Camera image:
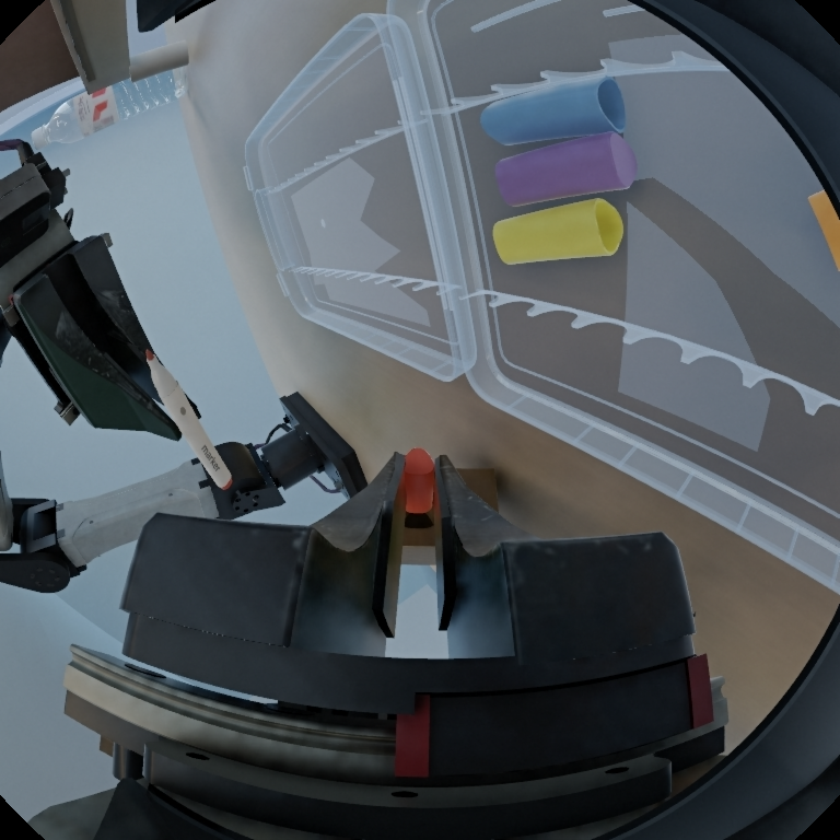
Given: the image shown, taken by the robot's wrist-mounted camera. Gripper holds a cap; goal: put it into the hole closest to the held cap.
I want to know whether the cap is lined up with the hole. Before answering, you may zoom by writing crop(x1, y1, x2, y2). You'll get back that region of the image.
crop(370, 420, 500, 550)
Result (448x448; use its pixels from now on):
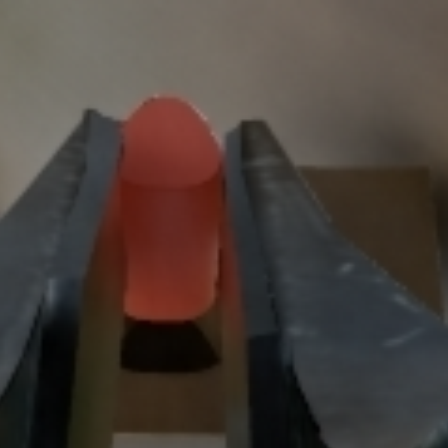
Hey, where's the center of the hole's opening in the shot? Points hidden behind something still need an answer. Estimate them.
[164, 316]
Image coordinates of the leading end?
[163, 281]
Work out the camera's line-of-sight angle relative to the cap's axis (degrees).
26.1
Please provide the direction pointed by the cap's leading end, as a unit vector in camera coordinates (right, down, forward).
[-0.01, 0.62, 0.79]
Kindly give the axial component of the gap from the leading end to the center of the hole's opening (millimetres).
6.1
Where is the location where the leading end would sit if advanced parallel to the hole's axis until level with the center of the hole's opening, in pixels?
[163, 301]
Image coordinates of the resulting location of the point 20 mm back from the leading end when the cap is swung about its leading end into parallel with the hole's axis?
[163, 201]
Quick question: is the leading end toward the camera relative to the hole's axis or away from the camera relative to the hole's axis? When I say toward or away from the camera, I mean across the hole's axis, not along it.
Away
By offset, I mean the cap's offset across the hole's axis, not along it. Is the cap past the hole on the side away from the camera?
Yes
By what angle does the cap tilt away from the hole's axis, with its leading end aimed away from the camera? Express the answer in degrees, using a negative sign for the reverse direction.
0.4
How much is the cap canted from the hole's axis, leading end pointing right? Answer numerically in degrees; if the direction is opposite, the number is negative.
-0.5
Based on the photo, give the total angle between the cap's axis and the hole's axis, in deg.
0.6
